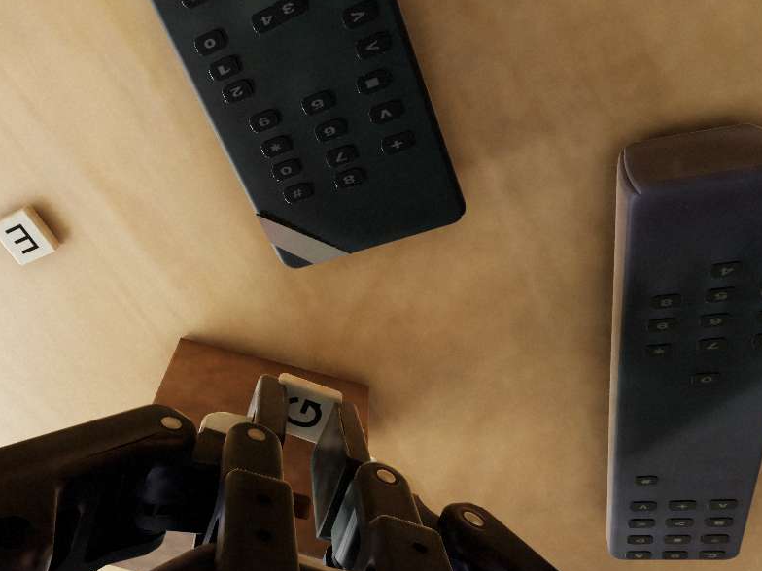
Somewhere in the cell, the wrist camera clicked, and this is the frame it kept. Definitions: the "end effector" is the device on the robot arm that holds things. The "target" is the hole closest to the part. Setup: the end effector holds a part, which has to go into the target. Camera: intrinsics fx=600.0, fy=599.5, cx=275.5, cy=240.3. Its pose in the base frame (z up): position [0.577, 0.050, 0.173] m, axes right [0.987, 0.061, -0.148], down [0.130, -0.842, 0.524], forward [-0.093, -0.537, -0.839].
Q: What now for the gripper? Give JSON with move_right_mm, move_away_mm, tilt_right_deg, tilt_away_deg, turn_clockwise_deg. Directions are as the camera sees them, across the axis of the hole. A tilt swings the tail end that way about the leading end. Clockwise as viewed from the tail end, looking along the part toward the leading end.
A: {"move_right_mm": 1.7, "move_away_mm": -5.6, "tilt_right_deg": -5, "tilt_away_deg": -6, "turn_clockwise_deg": -1}
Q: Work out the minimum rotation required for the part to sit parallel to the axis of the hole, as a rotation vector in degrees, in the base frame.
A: [5, -1, 5]
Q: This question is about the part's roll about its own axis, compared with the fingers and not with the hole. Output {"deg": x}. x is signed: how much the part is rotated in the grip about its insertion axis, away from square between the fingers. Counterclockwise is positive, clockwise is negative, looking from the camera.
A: {"deg": -2}
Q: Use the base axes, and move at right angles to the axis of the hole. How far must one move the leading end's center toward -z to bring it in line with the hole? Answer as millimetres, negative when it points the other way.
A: -6
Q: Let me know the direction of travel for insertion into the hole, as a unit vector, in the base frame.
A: [-0.14, -0.99, 0.00]
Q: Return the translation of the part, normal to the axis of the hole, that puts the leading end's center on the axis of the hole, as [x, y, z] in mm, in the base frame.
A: [0.9, -0.1, 5.8]
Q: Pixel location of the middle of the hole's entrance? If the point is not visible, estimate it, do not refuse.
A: [275, 499]
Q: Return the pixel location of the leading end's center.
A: [291, 431]
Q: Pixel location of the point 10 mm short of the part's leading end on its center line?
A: [302, 407]
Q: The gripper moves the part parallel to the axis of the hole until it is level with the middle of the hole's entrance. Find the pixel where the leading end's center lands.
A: [274, 482]
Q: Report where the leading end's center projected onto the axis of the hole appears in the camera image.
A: [292, 448]
